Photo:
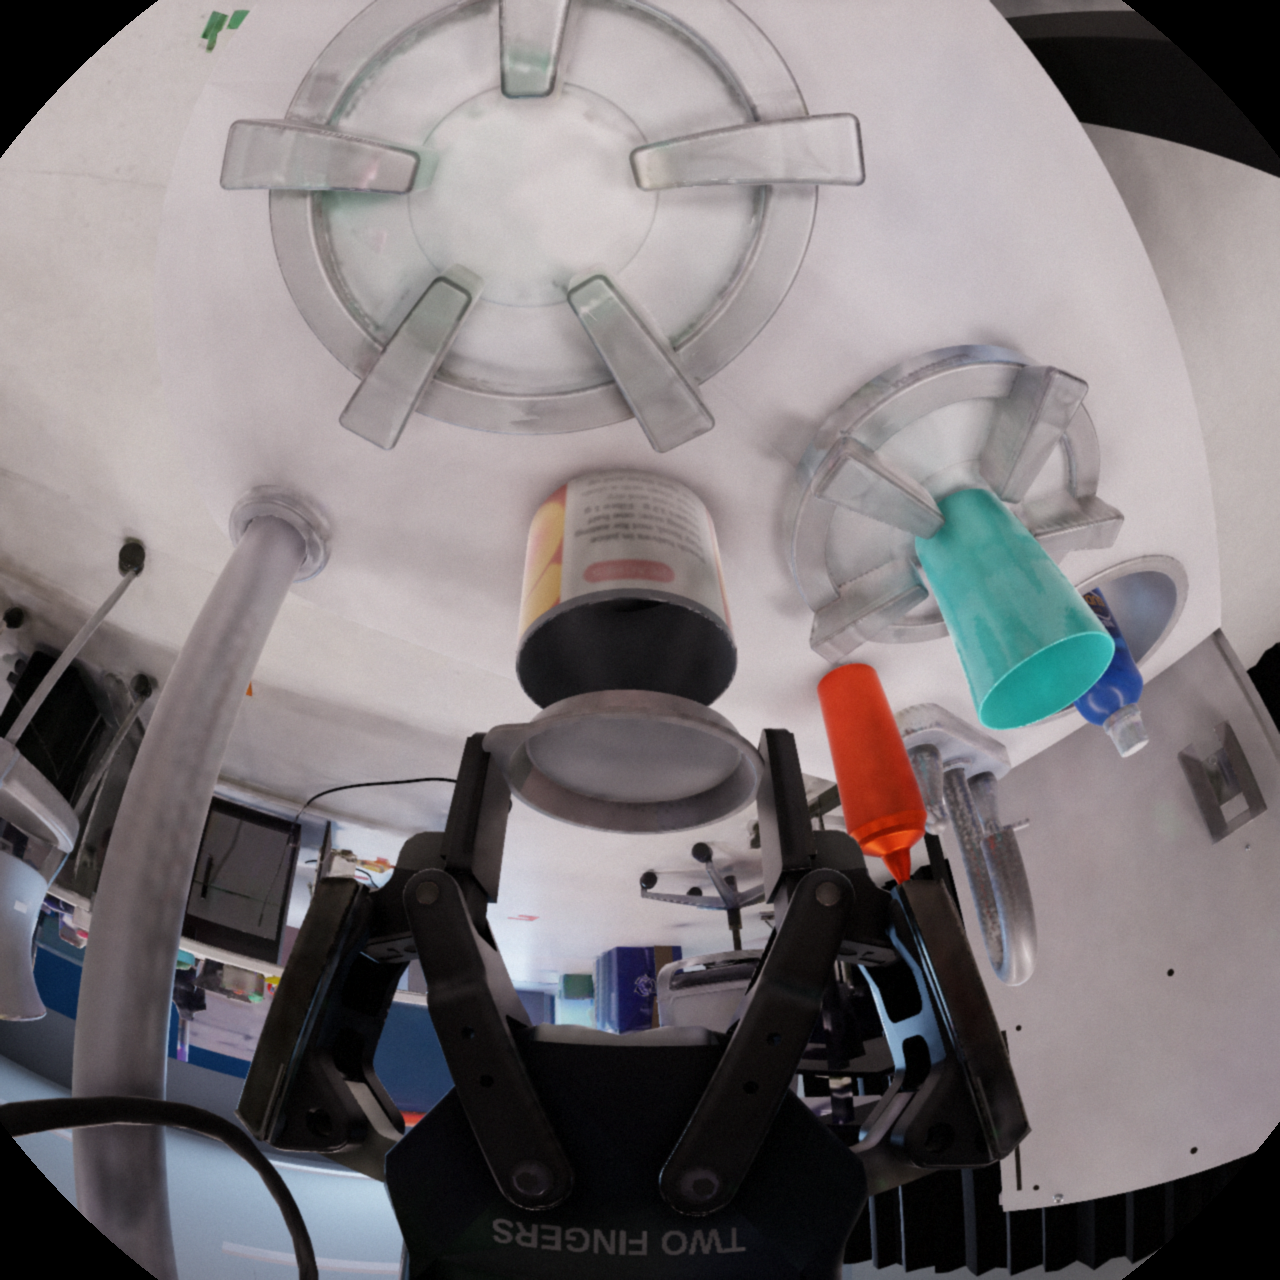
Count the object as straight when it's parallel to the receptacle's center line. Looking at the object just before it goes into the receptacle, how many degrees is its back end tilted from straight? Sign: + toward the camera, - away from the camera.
+2°
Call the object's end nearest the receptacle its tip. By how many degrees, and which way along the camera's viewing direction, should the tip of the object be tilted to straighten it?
2° toward the camera
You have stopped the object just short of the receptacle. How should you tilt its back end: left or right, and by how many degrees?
Right, 5°
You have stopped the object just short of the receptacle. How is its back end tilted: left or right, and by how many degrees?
Left, 5°
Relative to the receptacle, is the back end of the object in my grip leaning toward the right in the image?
No
